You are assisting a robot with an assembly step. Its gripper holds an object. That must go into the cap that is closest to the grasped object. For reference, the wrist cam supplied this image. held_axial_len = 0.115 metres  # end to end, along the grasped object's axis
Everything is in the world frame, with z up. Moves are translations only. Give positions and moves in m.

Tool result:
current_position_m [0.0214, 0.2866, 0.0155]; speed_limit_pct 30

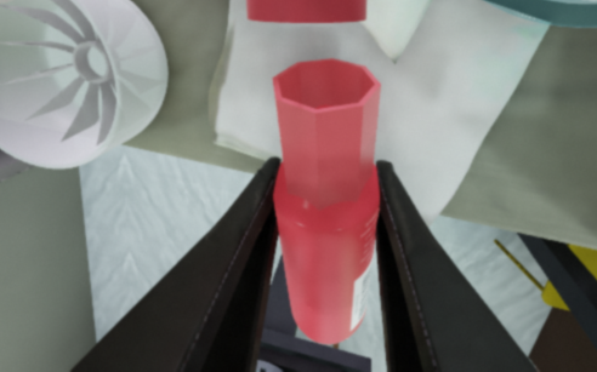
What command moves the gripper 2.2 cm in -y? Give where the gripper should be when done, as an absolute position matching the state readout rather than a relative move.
[0.0214, 0.2646, 0.0155]
